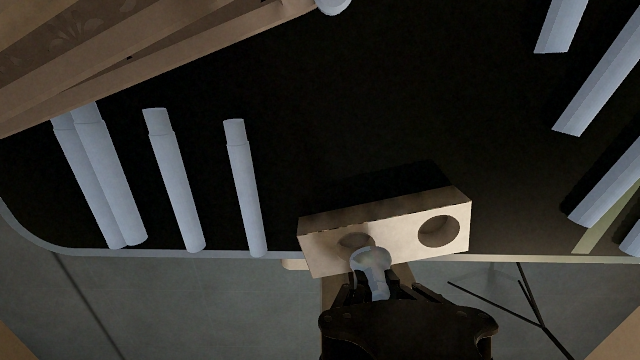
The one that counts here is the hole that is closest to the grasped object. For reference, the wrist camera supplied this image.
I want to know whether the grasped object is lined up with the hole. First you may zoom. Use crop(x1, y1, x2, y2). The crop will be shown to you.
crop(320, 200, 440, 320)
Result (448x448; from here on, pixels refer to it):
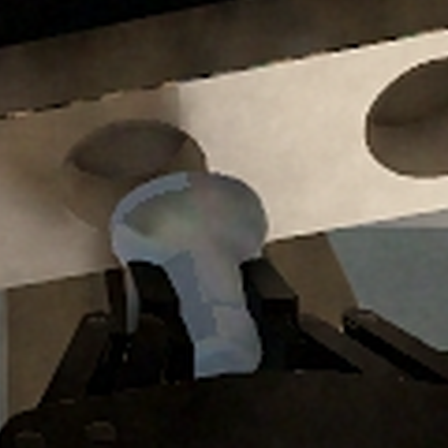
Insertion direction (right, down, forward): [-0.01, -0.44, 0.90]
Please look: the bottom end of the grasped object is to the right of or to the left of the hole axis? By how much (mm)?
9.9 mm right
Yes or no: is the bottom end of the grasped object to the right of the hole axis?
Yes
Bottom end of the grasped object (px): [186, 221]
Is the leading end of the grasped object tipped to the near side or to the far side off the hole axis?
Near side
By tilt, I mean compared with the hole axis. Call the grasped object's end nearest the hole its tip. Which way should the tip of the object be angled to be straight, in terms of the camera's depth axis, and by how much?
Away from the camera, 8°
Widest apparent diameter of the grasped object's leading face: 154 px
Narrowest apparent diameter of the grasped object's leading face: 93 px
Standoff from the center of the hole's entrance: 16.6 mm
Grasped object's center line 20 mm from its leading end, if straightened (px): [206, 294]
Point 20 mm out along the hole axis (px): [146, 241]
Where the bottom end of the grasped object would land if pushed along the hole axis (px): [172, 170]
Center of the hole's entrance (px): [133, 178]
